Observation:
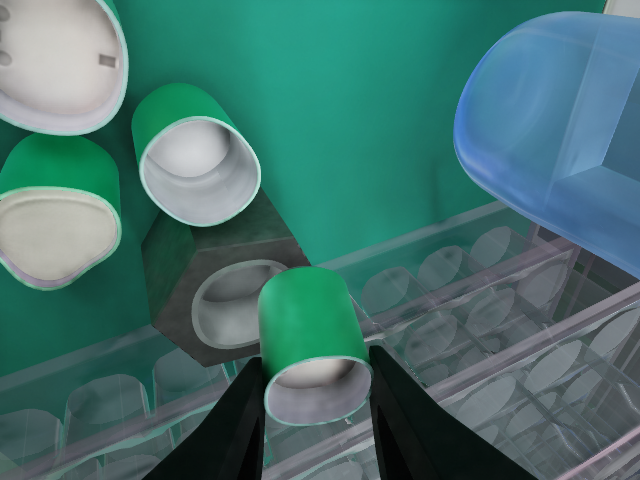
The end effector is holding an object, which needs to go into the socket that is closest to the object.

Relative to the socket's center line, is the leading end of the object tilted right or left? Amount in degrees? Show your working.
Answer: Leading end at (301,293)
30 mm back along its center line: (316,375)
If it were straight, that would be at (342,366)
The difference has a component of 27.6 px left
At about 3.81 px/mm, that's 27.6 / 3.81 = 7.2 mm
Its tail end leans asin(7.2 / 30) = 14° that way, so its leading end points right
So: 14 degrees right
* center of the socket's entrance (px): (246,306)
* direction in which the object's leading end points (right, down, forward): [-0.17, -0.61, 0.77]
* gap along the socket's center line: 2.9 mm
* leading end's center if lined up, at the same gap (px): (249,313)
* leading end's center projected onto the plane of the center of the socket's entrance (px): (297,288)
